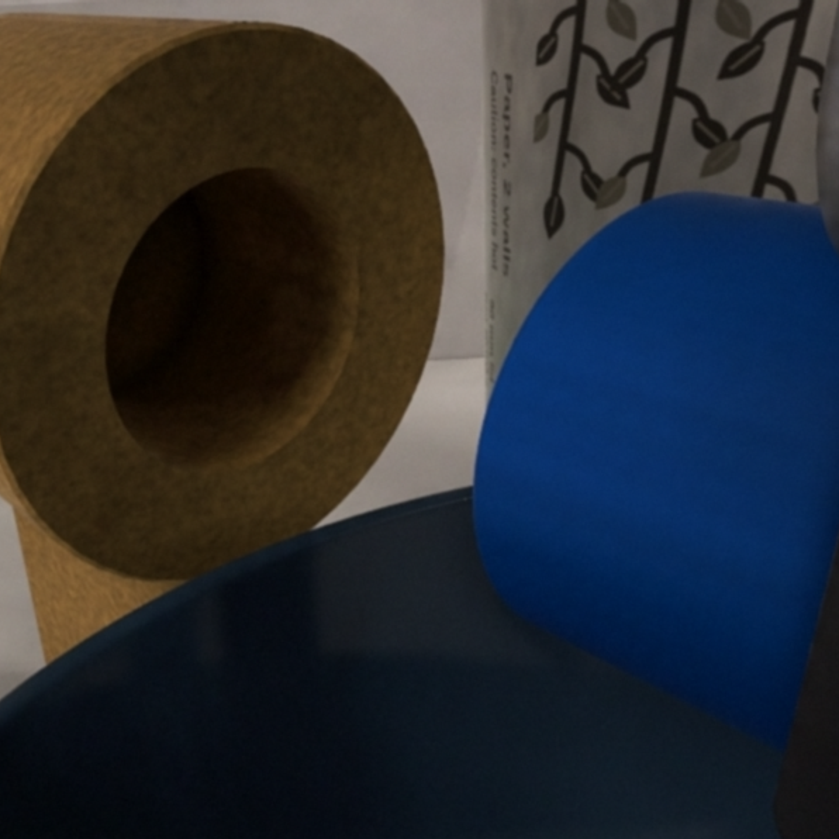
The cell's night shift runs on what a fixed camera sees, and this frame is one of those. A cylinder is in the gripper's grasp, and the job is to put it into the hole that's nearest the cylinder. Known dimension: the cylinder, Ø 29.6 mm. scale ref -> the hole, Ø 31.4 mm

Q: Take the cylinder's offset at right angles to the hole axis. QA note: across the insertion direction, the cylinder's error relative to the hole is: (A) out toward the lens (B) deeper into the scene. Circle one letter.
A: A
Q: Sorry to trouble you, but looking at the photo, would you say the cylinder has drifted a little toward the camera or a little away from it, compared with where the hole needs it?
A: toward
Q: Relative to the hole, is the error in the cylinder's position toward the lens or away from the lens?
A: Toward the lens
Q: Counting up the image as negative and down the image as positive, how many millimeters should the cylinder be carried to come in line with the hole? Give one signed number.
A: +3.9 mm
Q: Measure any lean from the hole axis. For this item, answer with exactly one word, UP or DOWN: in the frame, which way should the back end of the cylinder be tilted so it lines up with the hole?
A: DOWN
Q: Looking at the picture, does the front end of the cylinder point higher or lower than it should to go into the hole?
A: lower
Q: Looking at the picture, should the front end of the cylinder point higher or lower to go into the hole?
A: higher
